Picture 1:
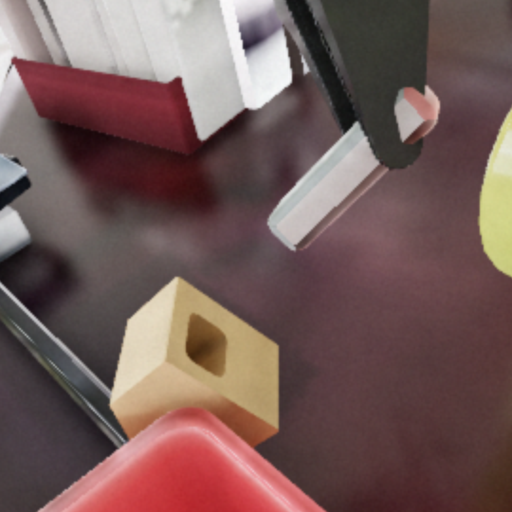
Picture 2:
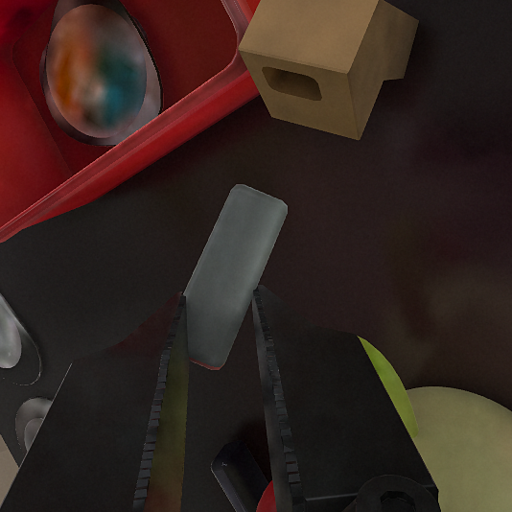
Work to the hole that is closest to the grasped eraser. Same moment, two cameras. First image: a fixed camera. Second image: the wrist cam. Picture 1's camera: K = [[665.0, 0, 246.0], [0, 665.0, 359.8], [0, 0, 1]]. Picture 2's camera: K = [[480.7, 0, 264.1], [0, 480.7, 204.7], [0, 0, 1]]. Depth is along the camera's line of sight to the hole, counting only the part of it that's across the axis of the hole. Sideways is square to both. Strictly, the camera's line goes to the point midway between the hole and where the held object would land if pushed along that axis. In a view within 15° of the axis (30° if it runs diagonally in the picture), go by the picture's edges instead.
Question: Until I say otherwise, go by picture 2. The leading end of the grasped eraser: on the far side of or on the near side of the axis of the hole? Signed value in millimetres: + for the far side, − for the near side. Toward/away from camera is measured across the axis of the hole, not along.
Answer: -7.7

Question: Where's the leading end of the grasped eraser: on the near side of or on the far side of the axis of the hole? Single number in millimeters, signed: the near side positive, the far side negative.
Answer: 7.7

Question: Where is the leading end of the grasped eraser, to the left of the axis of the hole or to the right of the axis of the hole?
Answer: Right

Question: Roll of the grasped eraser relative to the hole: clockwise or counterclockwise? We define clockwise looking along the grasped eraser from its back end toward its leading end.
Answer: Clockwise

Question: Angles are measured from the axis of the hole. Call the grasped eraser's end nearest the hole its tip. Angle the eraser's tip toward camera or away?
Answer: toward

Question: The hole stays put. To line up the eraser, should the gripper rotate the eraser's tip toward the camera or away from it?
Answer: Rotate the tip 4° toward the camera.

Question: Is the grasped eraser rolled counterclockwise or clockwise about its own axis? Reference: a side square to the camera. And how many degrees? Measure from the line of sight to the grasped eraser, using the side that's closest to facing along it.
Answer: 3 degrees counterclockwise
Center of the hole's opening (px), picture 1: [206, 344]
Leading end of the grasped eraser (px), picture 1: [285, 231]
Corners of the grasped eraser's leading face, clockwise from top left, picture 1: [276, 205], [307, 234], [294, 258], [261, 227]
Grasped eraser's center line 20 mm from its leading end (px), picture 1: [357, 159]
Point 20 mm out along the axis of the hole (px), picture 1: [270, 295]
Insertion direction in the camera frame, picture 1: [-0.68, 0.49, 0.55]
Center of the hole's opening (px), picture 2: [292, 84]
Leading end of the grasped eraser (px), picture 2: [262, 195]
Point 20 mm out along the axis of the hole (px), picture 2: [259, 157]
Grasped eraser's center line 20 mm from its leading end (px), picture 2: [224, 283]
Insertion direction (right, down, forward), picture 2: [0.39, -0.90, 0.20]
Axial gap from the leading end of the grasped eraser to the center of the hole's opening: 30.0 mm
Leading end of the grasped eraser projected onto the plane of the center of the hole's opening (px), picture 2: [313, 76]
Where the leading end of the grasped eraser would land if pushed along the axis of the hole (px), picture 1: [190, 311]

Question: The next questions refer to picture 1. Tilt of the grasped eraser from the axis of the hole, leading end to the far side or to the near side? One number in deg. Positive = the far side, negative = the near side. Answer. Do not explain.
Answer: 1

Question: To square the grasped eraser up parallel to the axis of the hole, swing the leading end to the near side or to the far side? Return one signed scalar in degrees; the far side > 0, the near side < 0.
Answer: -1
